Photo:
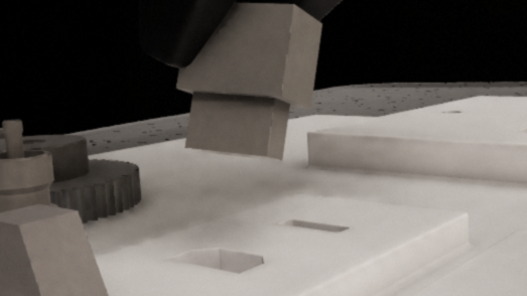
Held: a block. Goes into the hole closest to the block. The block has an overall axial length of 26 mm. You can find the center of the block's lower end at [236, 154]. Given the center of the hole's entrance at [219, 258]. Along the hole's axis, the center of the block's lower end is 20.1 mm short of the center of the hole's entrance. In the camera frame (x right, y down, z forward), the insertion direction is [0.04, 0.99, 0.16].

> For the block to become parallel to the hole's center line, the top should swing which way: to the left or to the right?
Left
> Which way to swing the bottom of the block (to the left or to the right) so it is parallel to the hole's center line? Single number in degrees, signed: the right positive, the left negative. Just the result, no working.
+12
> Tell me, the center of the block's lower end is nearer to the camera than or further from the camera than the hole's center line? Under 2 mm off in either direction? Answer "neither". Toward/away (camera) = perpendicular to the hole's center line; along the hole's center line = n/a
Nearer
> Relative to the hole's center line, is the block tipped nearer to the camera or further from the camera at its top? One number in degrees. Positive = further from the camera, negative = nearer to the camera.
+11
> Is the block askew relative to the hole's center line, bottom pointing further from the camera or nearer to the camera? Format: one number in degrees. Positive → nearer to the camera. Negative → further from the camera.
+11
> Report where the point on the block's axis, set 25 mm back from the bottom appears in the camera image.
[255, 18]
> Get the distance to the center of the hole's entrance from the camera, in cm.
14.4 cm
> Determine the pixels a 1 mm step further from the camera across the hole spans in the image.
1.5
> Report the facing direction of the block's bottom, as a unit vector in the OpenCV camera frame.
[-0.13, 0.99, -0.07]
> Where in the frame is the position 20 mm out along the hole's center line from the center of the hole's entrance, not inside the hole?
[212, 153]
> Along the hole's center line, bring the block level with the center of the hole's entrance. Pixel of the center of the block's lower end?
[243, 263]
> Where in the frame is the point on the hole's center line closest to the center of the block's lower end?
[212, 152]
